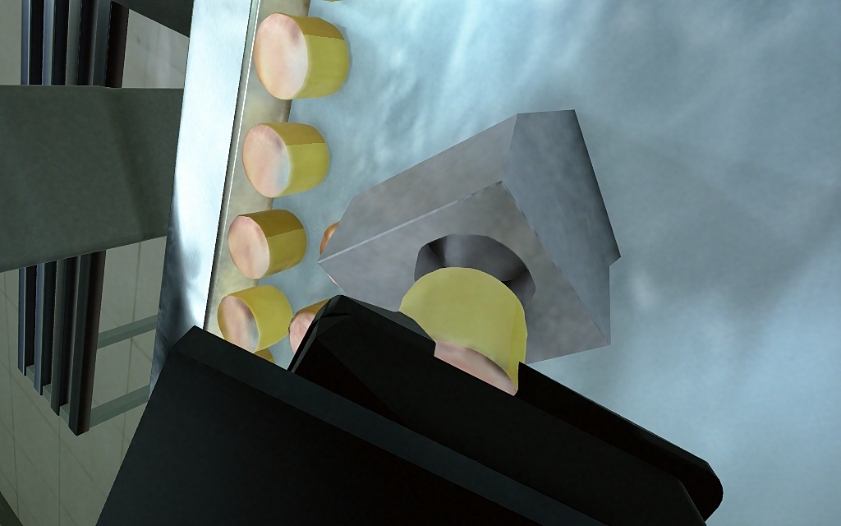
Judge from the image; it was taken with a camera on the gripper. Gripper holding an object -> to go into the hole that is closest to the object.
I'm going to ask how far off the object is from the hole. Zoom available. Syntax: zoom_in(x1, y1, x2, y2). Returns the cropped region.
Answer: zoom_in(370, 150, 620, 400)
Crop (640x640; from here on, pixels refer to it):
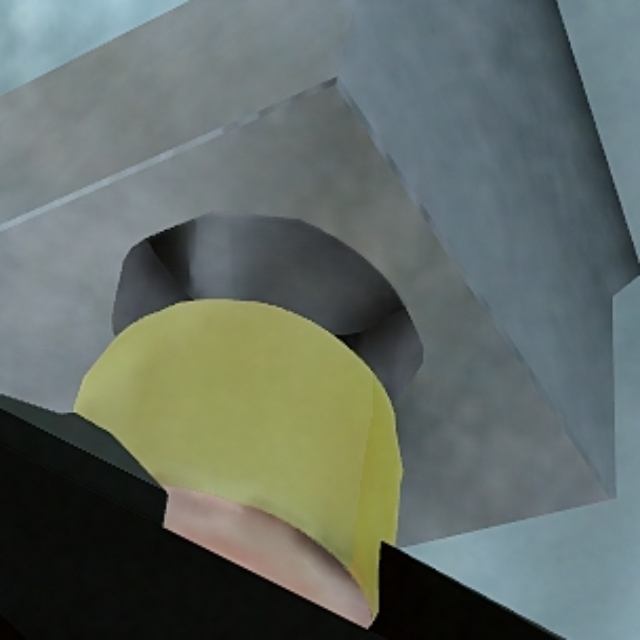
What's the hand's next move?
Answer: It's lined up and straight, so guide it straight in.
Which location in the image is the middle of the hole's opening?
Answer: (263, 331)
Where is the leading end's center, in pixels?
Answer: (247, 393)
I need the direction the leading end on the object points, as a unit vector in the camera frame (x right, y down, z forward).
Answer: [0.24, -0.65, 0.73]
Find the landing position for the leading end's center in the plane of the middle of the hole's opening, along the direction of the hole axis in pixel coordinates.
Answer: (262, 333)
